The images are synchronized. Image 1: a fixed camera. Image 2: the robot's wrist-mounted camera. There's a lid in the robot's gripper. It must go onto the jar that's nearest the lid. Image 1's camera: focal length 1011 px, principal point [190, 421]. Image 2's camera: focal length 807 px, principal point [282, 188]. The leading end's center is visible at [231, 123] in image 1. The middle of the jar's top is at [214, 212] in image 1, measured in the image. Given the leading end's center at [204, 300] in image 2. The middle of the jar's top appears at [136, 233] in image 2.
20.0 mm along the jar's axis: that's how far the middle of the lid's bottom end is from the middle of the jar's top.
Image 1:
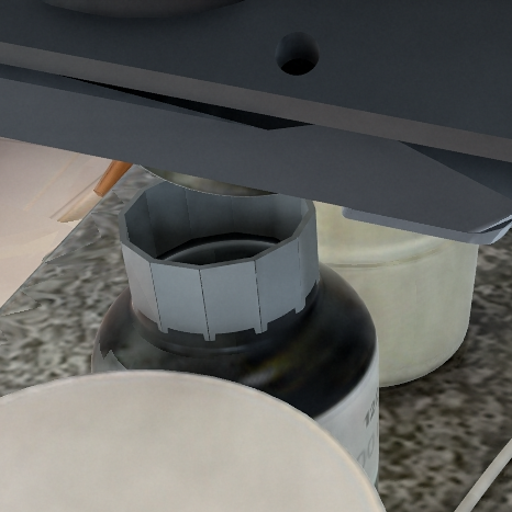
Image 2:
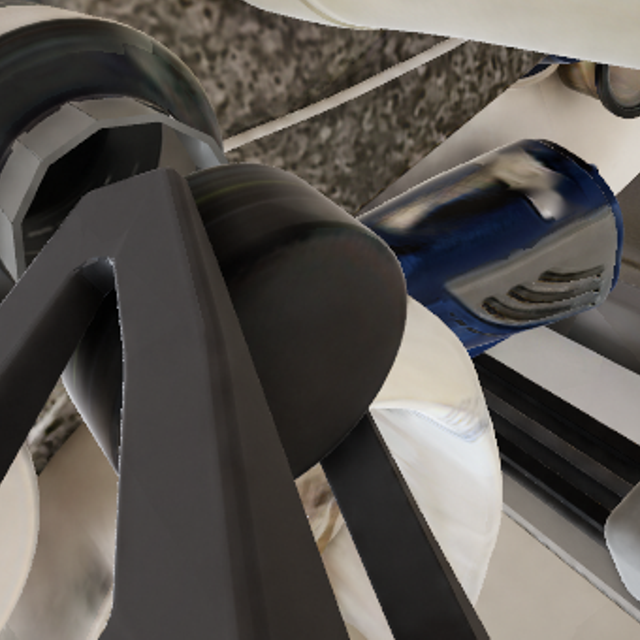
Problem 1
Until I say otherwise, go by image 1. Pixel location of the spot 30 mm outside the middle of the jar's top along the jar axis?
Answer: [196, 71]
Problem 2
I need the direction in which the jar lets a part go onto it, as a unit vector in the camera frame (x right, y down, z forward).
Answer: [0.13, 0.73, 0.67]
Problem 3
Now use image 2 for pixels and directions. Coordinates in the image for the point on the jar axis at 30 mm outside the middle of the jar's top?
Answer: [212, 299]
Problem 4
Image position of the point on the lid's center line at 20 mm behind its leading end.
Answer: [276, 381]
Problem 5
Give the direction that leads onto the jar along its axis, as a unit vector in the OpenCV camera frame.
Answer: [-0.50, -0.25, 0.83]
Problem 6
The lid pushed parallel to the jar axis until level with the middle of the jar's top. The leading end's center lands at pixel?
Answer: [156, 257]
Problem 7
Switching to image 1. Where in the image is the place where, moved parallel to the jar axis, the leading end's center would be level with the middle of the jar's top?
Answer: [241, 214]
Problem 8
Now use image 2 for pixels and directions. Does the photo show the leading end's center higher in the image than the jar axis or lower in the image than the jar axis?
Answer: Lower
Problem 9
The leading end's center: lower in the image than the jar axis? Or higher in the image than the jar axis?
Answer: Lower
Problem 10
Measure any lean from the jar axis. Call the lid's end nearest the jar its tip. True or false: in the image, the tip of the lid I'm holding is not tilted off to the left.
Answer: False
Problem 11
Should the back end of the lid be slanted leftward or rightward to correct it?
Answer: It should be slanted leftward.
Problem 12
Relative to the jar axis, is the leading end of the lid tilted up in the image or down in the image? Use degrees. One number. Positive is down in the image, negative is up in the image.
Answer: -12
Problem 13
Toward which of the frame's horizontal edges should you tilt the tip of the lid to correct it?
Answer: Toward the bottom edge
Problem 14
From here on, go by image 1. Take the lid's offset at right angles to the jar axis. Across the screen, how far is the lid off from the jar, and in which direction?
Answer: 5.4 mm to the right
